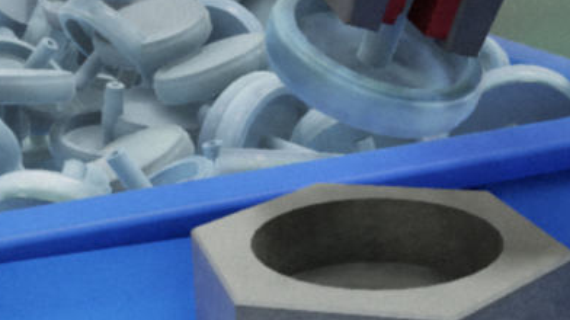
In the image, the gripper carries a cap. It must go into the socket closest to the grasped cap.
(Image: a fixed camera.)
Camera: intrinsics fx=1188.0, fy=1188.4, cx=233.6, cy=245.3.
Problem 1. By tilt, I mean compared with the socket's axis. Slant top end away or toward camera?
away
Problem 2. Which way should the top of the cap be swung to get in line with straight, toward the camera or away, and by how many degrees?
Away from the camera, 16°
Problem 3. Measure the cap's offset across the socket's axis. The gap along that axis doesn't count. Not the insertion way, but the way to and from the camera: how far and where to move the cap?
4 mm closer to the camera
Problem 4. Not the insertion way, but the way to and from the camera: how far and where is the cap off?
4 mm too far from the camera
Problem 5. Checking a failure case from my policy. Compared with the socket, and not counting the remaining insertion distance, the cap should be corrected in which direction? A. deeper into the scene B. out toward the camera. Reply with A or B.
B
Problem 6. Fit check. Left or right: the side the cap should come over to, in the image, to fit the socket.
Right
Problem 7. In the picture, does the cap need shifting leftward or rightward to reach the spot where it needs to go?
It needs shifting rightward.
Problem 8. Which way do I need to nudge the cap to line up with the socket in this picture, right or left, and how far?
Right, 1 mm
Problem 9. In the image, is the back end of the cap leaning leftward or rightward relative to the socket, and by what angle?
Rightward, 19°
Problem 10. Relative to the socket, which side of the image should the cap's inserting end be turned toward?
Right
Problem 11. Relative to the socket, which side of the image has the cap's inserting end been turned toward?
Left
